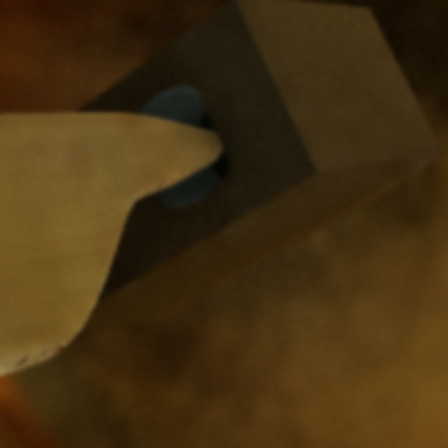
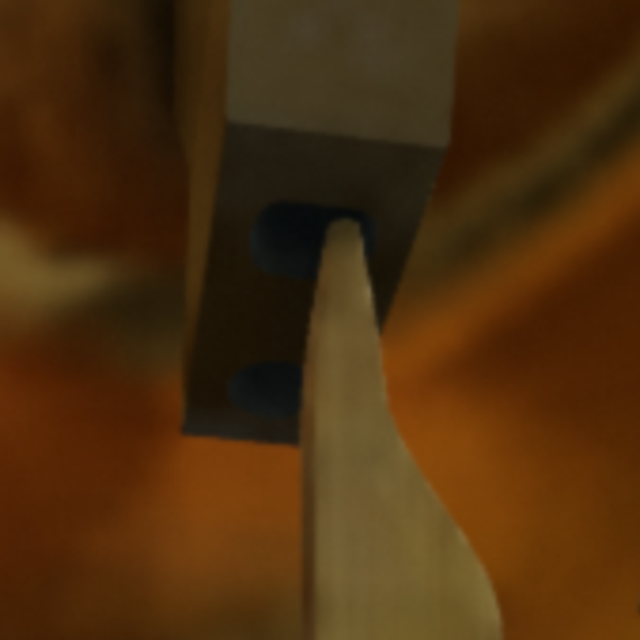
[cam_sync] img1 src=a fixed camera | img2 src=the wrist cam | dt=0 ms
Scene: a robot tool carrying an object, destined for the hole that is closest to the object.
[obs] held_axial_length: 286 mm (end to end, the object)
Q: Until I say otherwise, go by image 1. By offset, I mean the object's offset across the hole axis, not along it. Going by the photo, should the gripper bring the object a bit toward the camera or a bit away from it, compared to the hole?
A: A bit away from the camera, 5.0 mm.
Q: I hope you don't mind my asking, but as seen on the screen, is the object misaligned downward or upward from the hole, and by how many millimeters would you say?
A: Downward, 0.8 mm
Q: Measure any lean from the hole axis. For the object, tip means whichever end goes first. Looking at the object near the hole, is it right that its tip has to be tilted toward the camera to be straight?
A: Yes
